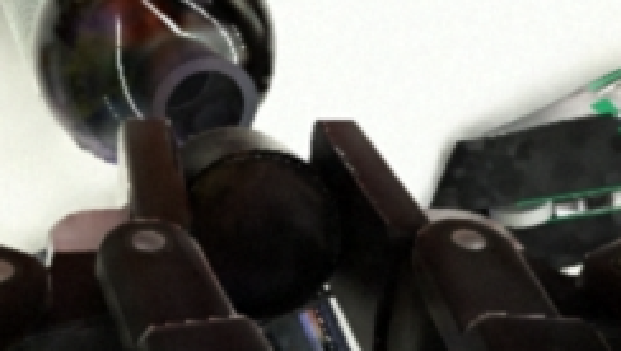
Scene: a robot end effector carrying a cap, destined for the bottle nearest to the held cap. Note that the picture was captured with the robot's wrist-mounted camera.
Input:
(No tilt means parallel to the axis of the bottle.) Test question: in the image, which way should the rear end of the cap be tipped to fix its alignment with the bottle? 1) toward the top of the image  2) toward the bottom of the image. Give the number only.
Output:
2
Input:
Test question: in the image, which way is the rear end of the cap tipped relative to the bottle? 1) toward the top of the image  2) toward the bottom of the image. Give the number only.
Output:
1
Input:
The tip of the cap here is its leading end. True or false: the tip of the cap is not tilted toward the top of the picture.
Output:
True
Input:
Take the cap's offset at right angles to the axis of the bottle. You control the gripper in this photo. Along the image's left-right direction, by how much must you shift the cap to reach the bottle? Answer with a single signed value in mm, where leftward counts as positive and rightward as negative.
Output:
-7.2 mm
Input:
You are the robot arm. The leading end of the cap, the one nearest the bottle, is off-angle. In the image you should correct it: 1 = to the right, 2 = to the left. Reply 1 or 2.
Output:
2
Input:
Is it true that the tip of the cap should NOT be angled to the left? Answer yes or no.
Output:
no
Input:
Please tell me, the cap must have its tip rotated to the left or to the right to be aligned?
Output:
To the left.
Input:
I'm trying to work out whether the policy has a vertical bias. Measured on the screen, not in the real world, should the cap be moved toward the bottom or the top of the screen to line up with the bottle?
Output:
Top
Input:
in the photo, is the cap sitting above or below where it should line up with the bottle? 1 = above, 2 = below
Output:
2
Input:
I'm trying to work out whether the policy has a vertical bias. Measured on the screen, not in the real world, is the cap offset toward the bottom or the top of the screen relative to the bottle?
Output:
Bottom
